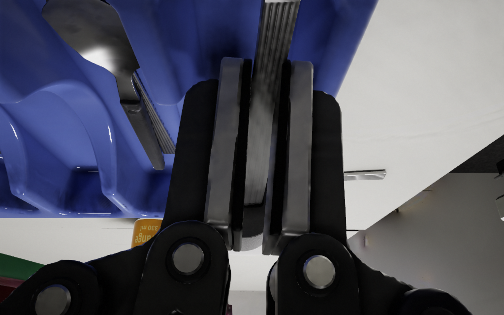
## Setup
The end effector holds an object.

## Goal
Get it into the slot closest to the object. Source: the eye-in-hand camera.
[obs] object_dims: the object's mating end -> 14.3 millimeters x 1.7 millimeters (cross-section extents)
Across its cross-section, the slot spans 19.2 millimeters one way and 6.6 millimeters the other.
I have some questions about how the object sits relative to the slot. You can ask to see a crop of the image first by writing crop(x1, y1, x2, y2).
crop(200, 140, 300, 240)
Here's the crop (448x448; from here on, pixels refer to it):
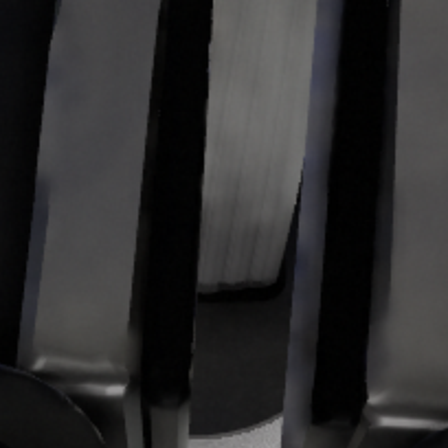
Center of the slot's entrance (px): [196, 272]
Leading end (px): [209, 288]
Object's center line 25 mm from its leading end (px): [222, 201]
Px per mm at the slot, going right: 9.4
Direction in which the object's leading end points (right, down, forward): [-0.06, 0.44, 0.90]
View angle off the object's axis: 18.4°
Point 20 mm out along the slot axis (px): [200, 207]
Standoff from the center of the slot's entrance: 1.2 mm
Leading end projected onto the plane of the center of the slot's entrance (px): [208, 291]
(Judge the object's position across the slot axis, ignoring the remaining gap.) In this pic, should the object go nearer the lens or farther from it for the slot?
Farther
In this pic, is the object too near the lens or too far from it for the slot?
Too near
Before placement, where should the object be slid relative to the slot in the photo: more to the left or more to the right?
It should be slid more to the left.
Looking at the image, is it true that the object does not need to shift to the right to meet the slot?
Yes
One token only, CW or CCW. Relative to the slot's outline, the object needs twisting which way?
CW
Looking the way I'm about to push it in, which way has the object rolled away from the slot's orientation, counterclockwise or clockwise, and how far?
Counterclockwise, 7.2°.
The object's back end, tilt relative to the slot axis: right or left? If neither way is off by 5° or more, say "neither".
neither
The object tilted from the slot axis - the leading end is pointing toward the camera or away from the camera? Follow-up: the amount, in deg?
1.1° toward
